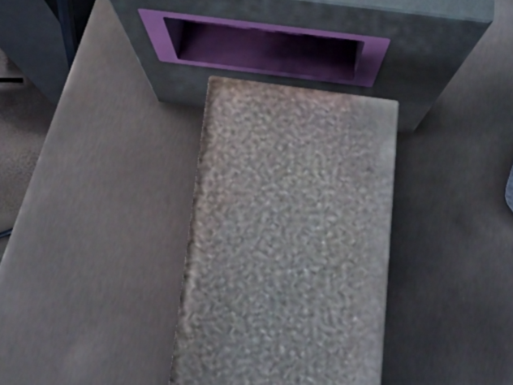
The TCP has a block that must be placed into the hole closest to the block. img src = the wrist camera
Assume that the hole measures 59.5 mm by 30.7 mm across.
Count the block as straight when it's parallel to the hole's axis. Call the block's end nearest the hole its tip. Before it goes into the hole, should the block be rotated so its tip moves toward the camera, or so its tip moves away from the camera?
It should be rotated so its tip moves away from the camera.
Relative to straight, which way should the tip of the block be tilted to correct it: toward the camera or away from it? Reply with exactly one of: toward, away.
away
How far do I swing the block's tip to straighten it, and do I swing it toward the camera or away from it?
2.8°, away from the camera
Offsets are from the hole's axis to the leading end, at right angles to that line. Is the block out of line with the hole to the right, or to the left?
right
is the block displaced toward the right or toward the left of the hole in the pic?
toward the right
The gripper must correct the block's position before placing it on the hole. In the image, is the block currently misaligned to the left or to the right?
To the right
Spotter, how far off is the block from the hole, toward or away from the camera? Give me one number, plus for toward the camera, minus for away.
+1.7 mm
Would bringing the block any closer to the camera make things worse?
Yes
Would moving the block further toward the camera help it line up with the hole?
No
